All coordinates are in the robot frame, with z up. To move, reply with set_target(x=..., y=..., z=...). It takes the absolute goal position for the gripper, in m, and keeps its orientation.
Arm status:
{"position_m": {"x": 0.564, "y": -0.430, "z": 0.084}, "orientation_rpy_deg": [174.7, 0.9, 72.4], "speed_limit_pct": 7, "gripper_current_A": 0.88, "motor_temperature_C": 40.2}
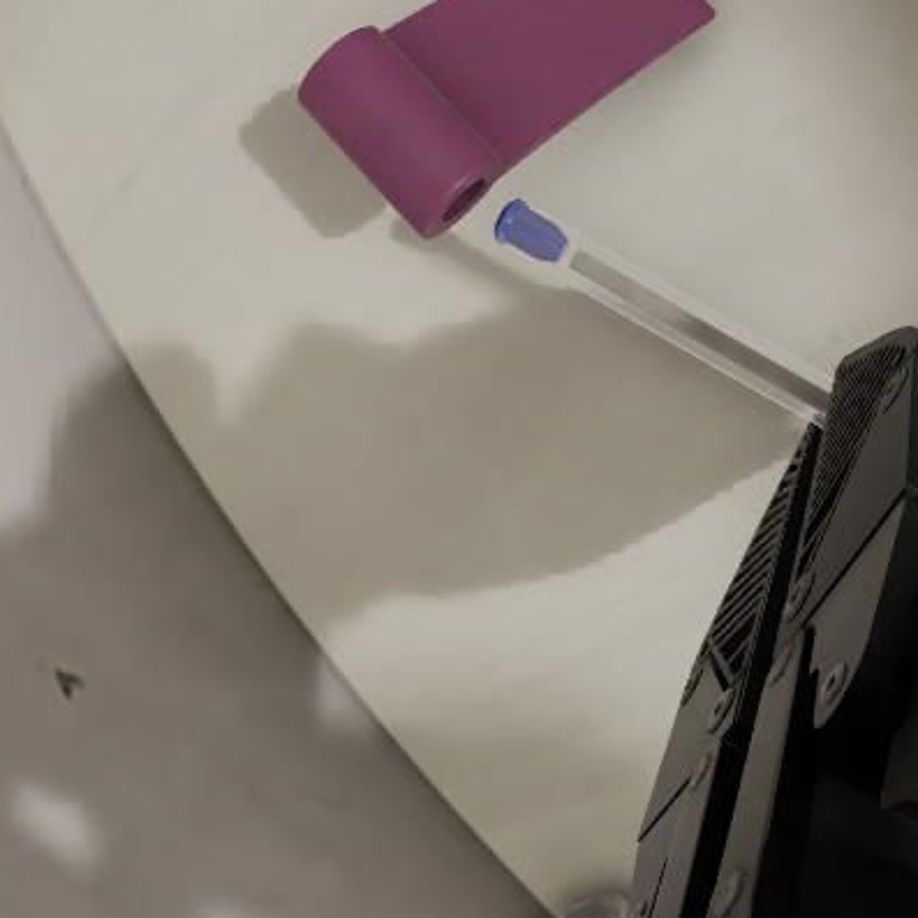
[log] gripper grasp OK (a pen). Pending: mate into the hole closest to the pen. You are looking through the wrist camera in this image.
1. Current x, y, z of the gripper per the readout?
{"x": 0.564, "y": -0.430, "z": 0.084}
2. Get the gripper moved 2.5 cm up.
set_target(x=0.564, y=-0.430, z=0.109)
